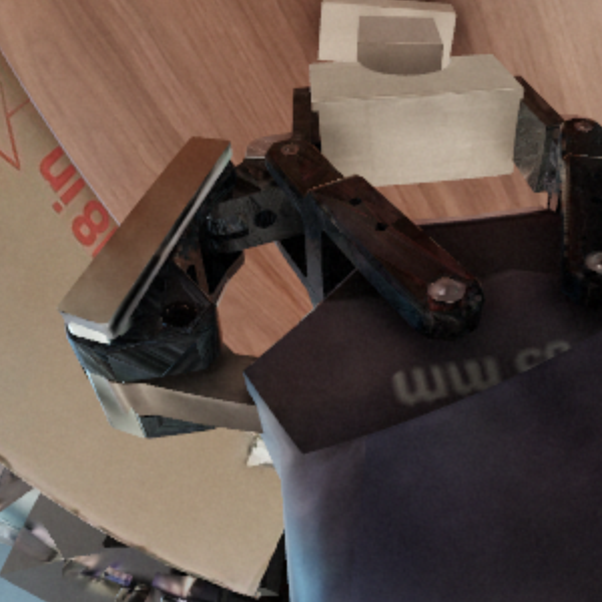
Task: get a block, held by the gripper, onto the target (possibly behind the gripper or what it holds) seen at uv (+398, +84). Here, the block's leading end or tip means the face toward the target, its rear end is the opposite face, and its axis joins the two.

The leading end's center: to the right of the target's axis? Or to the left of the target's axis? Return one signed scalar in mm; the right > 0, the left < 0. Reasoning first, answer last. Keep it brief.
Leading end at [403, 99], target at [398, 84]
Gap along the axis ≈ 5.8 mm
Pushed straight on, it lands at [402, 91]
Its miss has a component of 2.7 px to the right
Scale that way ≈ 2.92 px/mm
Offset = 2.7 / 2.92 = 0.9 mm
Final answer: 0.9

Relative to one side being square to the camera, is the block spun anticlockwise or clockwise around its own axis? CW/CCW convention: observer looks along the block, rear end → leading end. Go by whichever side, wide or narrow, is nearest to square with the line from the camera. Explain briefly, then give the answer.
Across its leading end, its midline runs from [311, 104] to [489, 93]
Square to the camera, that would run from [319, 134] to [485, 62]
So it's rolled about 22° clockwise
Final answer: clockwise

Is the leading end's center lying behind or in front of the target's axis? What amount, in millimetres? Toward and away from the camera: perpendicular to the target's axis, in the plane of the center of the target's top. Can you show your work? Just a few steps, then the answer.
Leading end at [403, 99], target at [398, 84]
Gap along the axis ≈ 5.8 mm
Pushed straight on, it lands at [402, 91]
Its miss has a component of 8.0 px away from the viewer
Scale that way ≈ 2.63 px/mm
Offset = 8.0 / 2.63 = 3.0 mm
Final answer: 3.0 mm behind

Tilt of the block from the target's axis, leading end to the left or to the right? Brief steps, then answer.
Leading end at [403, 99]
20 mm back along its center line: [415, 126]
If it were straight, that would be at [406, 129]
The difference has a component of 8.4 px to the right
At about 3.33 px/mm, that's 8.4 / 3.33 = 2.5 mm
Its rear end leans asin(2.5 / 20) = 7° that way, so its leading end points to the left
Final answer: left

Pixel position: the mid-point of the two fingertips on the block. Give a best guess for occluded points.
[405, 103]

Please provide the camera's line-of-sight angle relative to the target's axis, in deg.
25
